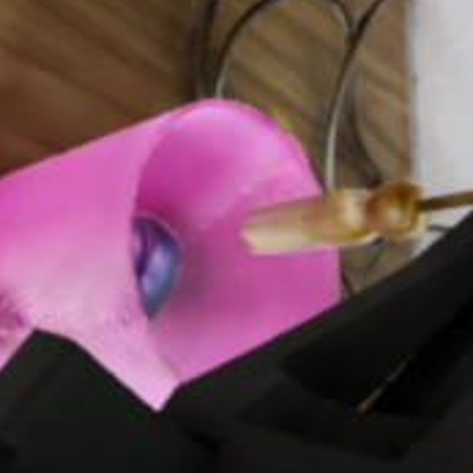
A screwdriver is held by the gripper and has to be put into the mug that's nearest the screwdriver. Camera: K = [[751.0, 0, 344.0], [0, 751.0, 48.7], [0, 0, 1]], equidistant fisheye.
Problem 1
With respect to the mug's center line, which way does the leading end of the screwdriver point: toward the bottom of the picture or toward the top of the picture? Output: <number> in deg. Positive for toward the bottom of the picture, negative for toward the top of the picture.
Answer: -2

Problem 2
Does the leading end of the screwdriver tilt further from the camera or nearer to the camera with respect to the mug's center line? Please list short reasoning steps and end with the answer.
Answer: If it were straight, the screwdriver would be seen about 51° from end-on
It's seen about 36° from end-on
Its tail end leans 51 - 36 = 15° nearer to the camera, so its leading end points further from the camera
Final answer: further

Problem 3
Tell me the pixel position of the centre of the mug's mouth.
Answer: (249, 254)

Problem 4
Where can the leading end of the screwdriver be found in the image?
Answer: (254, 231)

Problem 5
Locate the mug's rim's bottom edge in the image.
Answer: (277, 403)

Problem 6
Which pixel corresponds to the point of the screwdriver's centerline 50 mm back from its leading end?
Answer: (396, 210)

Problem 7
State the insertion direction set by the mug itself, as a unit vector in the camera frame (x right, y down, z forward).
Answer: [-0.83, 0.28, 0.48]

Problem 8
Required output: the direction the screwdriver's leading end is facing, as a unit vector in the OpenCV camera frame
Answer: [-0.67, 0.26, 0.69]

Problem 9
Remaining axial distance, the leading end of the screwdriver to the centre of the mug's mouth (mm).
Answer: 3.1 mm

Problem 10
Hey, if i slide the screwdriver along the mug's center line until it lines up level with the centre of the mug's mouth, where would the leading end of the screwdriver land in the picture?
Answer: (245, 232)

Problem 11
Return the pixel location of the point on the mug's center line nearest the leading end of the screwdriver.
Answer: (258, 253)

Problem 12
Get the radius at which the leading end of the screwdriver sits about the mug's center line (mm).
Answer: 5.7 mm
